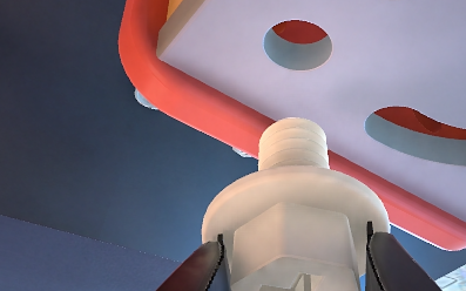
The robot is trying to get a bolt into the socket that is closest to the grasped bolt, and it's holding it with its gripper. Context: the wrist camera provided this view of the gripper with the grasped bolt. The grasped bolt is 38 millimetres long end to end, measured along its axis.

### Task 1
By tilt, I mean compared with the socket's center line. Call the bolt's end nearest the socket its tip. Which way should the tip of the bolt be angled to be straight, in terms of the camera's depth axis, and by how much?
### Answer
Toward the camera, 12.2°

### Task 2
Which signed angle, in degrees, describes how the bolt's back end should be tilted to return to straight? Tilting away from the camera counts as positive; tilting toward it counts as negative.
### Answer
+12.2°

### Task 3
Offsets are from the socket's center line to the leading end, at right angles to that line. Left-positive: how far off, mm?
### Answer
-1.4 mm

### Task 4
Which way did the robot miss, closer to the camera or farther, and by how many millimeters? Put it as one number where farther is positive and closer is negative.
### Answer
+8.5 mm

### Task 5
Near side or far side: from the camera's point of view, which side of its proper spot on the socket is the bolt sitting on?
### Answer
Far side

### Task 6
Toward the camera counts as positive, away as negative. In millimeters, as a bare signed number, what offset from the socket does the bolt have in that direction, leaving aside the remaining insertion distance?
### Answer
-8.5

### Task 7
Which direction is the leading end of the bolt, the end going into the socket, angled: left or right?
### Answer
left

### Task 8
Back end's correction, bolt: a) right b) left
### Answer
b

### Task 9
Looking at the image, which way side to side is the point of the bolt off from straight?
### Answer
Left
